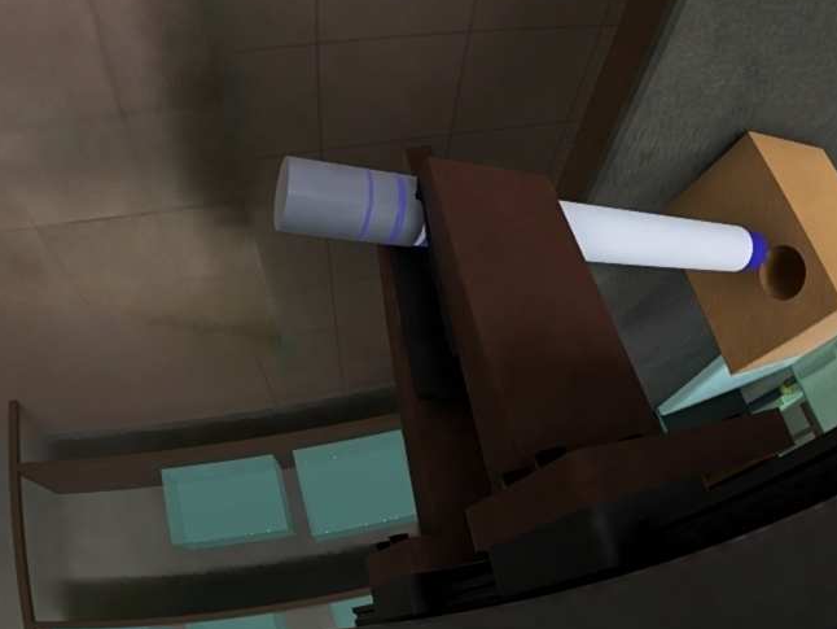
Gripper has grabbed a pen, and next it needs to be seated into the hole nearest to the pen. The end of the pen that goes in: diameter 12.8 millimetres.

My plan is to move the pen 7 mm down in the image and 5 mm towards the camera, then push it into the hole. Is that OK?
No. Swing the pen's rear end 5° down in the image and 4° towards the camera, pivoting on its leading end. Then make that move, and guide it straight in.
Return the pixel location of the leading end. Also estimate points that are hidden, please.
(752, 250)
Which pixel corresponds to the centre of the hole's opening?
(782, 272)
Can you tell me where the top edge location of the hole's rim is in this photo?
(781, 244)
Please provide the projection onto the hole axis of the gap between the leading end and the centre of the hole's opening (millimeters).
8 mm
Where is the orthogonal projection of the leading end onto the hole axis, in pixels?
(768, 273)
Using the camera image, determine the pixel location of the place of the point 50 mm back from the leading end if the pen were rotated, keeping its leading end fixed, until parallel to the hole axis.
(635, 252)
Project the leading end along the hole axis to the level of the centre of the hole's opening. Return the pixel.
(766, 250)
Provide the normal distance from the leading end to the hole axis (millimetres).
9 mm
